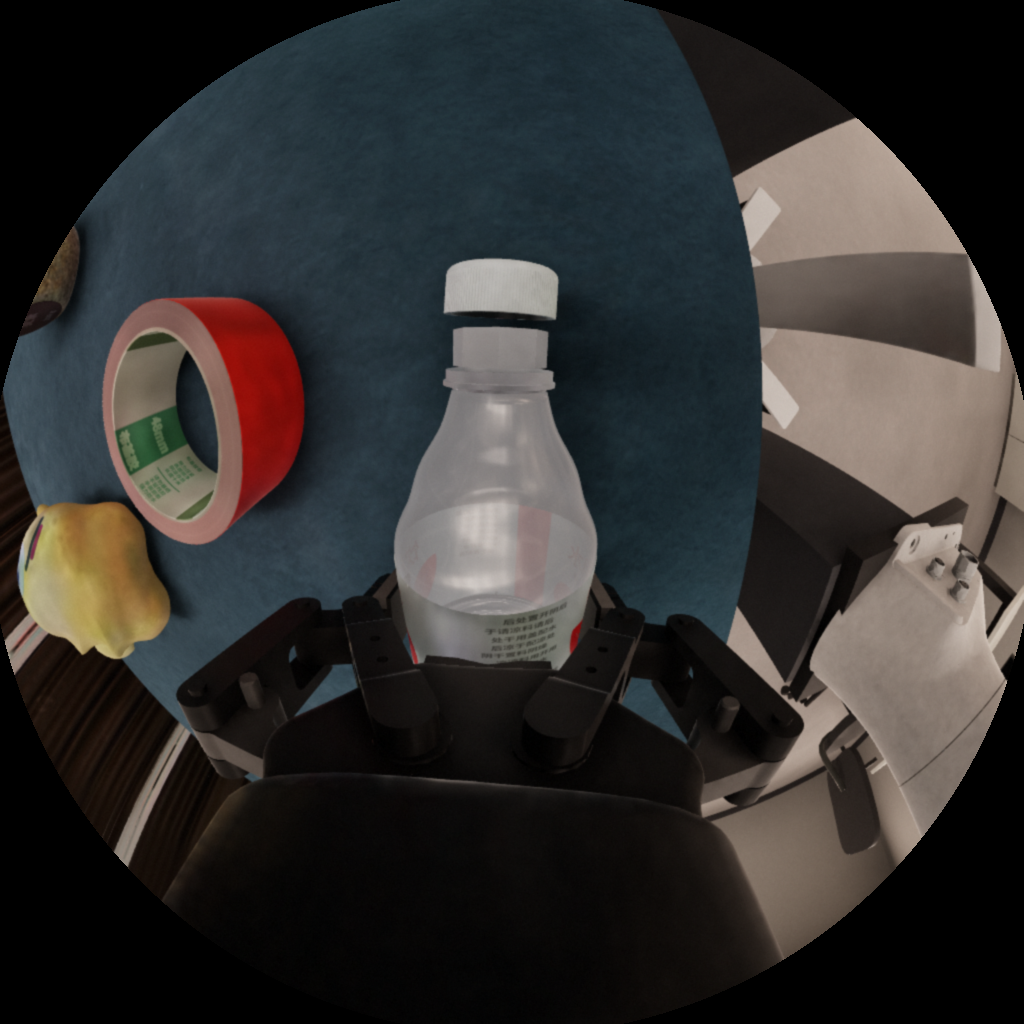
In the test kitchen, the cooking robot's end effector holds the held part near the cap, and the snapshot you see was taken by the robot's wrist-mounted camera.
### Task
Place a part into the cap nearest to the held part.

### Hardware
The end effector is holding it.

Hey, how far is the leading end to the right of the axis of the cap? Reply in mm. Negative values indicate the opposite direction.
+0.5
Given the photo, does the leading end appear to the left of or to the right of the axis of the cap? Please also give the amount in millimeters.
0.5 mm right
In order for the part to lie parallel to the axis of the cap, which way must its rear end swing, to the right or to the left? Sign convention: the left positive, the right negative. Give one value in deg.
+1
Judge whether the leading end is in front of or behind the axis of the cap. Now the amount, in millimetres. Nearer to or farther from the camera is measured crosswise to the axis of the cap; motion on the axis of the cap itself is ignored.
Unclear from this view: somewhere between 7.0 mm in front and 13.0 mm behind. A closer look or another angle would help.
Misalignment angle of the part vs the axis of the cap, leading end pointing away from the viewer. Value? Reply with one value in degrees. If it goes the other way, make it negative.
+1
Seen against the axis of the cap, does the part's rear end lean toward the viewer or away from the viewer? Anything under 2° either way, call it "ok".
ok
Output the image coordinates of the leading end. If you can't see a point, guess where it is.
(500, 329)
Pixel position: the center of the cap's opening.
(499, 315)
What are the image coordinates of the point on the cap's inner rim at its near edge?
(499, 312)
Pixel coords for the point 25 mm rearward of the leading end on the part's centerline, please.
(498, 414)
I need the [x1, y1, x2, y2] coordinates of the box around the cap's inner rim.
[450, 311, 548, 319]
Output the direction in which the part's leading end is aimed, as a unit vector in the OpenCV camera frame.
[0.04, -0.90, -0.44]
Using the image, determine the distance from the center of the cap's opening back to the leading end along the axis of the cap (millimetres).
4.2
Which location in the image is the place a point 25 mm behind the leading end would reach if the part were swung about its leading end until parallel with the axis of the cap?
(495, 414)
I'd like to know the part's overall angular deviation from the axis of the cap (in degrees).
2
